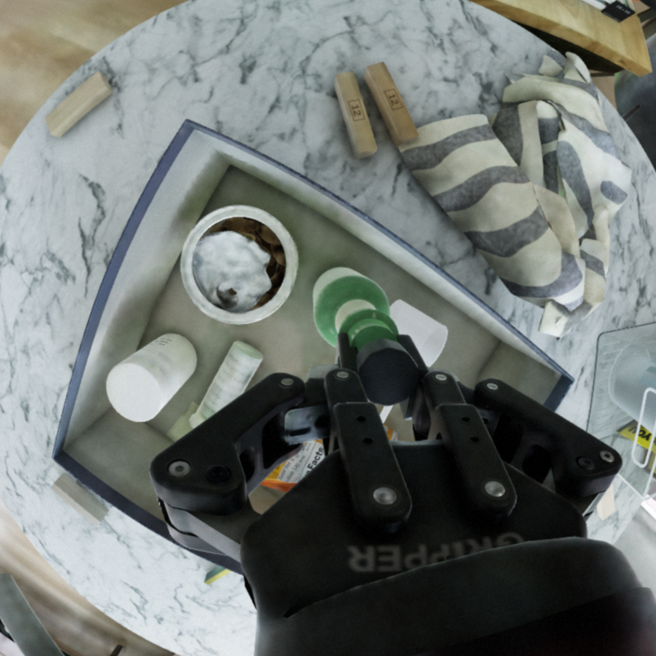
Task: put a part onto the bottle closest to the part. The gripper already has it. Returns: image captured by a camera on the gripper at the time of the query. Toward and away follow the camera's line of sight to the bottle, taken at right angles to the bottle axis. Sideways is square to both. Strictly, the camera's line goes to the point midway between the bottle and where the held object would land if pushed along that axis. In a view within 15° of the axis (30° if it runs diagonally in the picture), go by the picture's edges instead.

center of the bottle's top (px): (374, 349)
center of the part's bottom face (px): (381, 365)
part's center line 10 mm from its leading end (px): (386, 374)
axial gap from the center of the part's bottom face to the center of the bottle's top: 6.2 mm
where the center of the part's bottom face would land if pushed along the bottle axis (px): (378, 361)
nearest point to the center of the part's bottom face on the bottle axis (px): (377, 354)
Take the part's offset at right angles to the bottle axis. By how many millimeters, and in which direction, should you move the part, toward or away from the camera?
5.1 mm toward the camera
